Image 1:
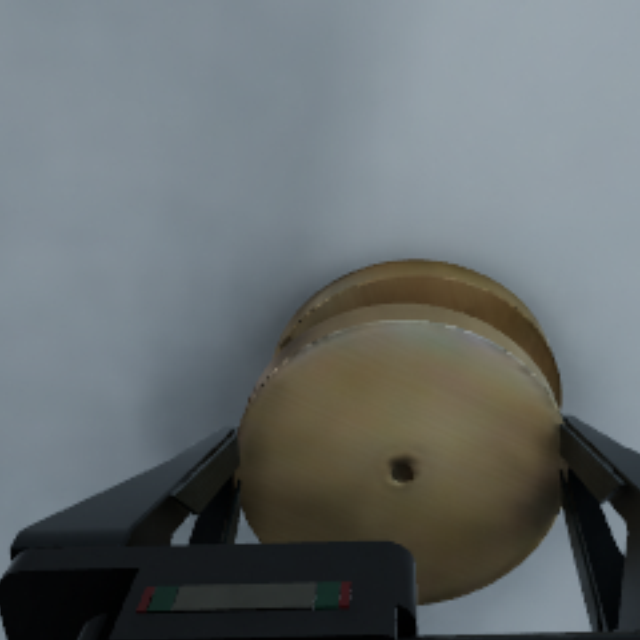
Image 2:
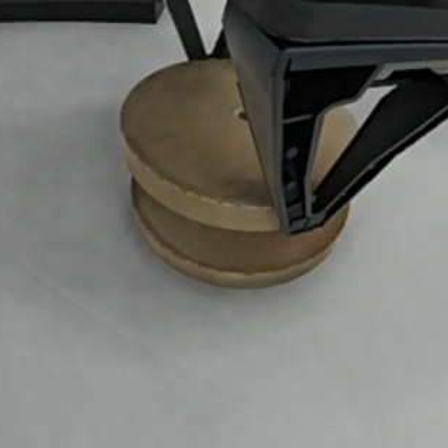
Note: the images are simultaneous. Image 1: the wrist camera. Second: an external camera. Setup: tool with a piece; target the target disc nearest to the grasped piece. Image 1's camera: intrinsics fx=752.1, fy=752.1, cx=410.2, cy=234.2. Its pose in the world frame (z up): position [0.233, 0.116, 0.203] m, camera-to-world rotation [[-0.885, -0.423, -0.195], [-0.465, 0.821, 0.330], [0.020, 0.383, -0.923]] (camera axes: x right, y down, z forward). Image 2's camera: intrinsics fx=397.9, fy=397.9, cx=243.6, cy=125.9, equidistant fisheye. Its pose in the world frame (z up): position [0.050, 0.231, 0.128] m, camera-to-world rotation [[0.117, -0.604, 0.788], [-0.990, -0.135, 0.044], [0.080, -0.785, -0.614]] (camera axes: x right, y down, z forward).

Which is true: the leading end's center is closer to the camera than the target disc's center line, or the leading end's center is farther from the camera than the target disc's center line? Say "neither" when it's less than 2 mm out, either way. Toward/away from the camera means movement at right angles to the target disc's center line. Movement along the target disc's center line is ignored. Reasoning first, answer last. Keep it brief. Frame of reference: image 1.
Image 1: leading end at (402, 450), target disc at (414, 409)
Image 2: leading end at (241, 138), target disc at (242, 177)
Let g be the gap along the axis, d the offset away from image 1's camera, and s the offset to the right in image 1
s ≈ -3.9 mm
In image 1 it looks 11.0 mm out along the axis: 0.58 g + 0.81 d + 0.01 s = 11.0
In image 2 it looks 15.1 mm out along the axis: 0.7 g - 0.32 d - 0.64 s = 15.1
Solving: g = 18.3 mm, d = 0.6 mm
So: neither
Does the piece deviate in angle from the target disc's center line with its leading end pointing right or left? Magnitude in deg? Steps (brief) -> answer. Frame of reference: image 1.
Leading end at (402, 450)
10 mm back along its center line: (402, 471)
If it were straight, that would be at (402, 473)
The difference has a component of 0.1 px left
At about 3.69 px/mm, that's 0.1 / 3.69 = 0.0 mm
Its back end leans asin(0.0 / 10) = 0° that way
So: 0°
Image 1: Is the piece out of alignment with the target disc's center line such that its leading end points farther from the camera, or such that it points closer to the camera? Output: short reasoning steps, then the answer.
Leading end at (402, 450)
10 mm back along its center line: (402, 471)
If it were straight, that would be at (402, 473)
The difference has a component of 2.1 px closer to the camera
At about 2.96 px/mm, that's 2.1 / 2.96 = 0.7 mm
Its back end leans asin(0.7 / 10) = 4° that way, so its leading end points farther from the camera
So: Farther
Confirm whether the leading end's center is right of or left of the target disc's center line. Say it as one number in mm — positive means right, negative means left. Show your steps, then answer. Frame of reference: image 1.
Leading end at (402, 450), target disc at (414, 409)
Gap along the axis ≈ 18.2 mm
Pushed straight on, it lands at (401, 411)
Its miss has a component of 12.7 px left
Scale that way ≈ 3.27 px/mm
Offset = 12.7 / 3.27 = 3.9 mm
So: -3.9
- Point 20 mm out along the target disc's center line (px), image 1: (415, 452)
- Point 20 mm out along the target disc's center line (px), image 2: (246, 140)
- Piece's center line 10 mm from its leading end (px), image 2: (244, 117)
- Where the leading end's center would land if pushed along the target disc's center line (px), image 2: (237, 171)
